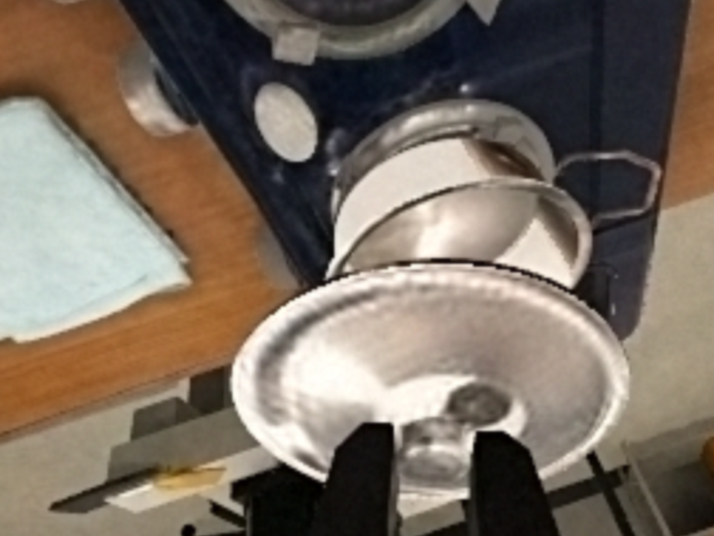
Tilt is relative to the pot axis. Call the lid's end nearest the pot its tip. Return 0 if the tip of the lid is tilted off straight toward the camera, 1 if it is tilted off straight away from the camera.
1
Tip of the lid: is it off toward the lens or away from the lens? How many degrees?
Away from the lens, 10°
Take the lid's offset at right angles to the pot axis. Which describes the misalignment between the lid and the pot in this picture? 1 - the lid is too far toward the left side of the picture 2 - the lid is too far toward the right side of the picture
1
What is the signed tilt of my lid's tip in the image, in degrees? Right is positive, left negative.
12°
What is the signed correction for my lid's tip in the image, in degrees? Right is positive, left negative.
-12°
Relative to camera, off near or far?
Near
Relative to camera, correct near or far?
Far
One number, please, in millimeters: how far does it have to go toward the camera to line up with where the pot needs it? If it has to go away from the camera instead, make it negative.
-22 mm
